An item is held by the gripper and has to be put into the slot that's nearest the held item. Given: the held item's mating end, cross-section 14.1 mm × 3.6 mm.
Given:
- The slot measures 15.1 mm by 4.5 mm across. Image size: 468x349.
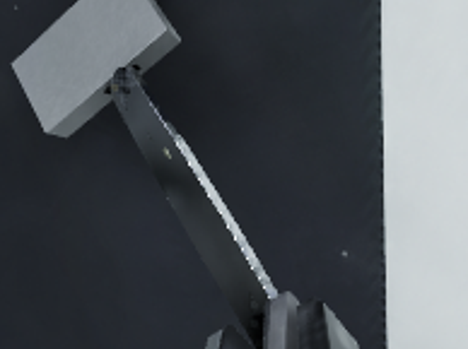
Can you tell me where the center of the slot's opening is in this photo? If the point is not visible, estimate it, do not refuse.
[122, 79]
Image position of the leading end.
[117, 73]
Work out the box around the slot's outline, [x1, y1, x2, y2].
[102, 63, 142, 95]
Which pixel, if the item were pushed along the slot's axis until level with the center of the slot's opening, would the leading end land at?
[116, 70]
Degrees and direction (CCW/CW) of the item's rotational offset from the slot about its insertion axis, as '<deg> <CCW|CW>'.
23 CCW
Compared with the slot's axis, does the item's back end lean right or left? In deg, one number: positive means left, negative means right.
-1
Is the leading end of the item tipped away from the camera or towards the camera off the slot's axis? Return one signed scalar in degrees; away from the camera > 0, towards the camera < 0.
1
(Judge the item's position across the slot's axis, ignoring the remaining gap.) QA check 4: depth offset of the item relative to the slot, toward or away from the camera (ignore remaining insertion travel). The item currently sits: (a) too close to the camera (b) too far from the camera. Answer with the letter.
a
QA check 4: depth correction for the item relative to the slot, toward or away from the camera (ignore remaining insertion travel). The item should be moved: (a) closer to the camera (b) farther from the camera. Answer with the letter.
b
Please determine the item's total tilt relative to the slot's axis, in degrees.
2°
